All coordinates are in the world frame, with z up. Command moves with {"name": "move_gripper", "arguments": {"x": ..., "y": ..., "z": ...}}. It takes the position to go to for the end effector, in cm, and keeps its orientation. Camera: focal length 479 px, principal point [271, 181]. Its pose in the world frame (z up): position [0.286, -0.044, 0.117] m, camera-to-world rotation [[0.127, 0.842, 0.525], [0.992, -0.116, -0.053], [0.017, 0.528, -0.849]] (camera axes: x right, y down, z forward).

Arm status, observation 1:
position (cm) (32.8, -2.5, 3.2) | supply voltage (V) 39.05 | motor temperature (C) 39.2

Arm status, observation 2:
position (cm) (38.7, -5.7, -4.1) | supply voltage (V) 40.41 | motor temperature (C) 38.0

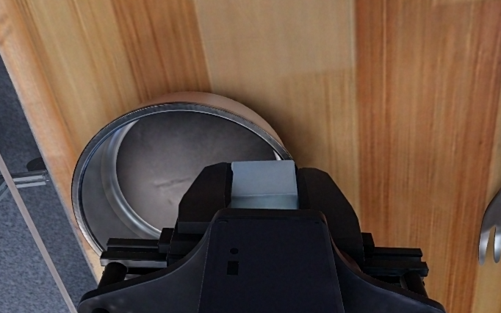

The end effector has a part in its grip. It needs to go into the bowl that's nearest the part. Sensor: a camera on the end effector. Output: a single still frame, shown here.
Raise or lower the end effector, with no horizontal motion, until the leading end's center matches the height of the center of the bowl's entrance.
{"name": "move_gripper", "arguments": {"x": 38.7, "y": -5.7, "z": -4.3}}

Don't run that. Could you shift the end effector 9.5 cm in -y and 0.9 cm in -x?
{"name": "move_gripper", "arguments": {"x": 37.8, "y": -15.2, "z": -4.1}}

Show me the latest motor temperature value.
38.0 C

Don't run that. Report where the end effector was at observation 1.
(32.8, -2.5, 3.2)

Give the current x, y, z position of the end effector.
(38.7, -5.7, -4.1)
